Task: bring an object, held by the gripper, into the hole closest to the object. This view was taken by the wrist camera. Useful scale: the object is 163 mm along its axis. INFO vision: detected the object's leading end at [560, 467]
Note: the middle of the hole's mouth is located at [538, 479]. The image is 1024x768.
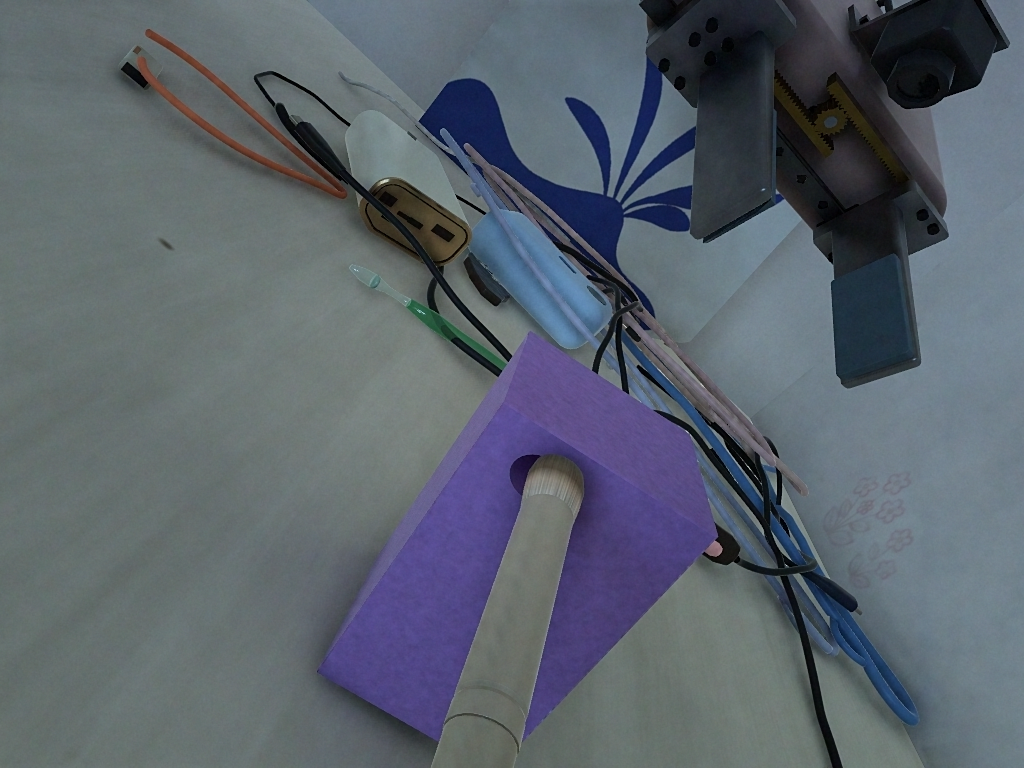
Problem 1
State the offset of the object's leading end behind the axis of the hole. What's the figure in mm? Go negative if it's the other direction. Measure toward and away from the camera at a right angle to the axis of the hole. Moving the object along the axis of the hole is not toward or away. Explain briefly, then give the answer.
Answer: Leading end at [560, 467], hole at [538, 479]
Gap along the axis ≈ 0.9 mm
Pushed straight in, it lands at [561, 465]
Its miss has a component of 17.8 px toward the viewer
Scale that way ≈ 4.97 px/mm
Offset = 17.8 / 4.97 = 3.6 mm
Final answer: -3.6
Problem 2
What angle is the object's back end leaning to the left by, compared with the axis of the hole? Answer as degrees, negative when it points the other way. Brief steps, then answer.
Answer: Leading end at [560, 467]
30 mm back along its center line: [522, 595]
If it were straight, that would be at [546, 576]
The difference has a component of 20.3 px to the left
At about 7.5 px/mm, that's 20.3 / 7.5 = 2.7 mm
Its back end leans asin(2.7 / 30) = 5° that way, so its leading end points to the right
Final answer: 5
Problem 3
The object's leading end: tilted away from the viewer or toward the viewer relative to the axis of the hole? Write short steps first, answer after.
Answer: If it were straight, the object would be seen about 29° from end-on
It's seen about 37° from end-on
Its back end leans 37 - 29 = 8° away from the viewer, so its leading end points toward the viewer
Final answer: Toward
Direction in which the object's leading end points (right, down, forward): [0.23, -0.47, 0.85]
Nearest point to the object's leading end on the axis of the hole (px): [537, 482]
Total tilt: 9°
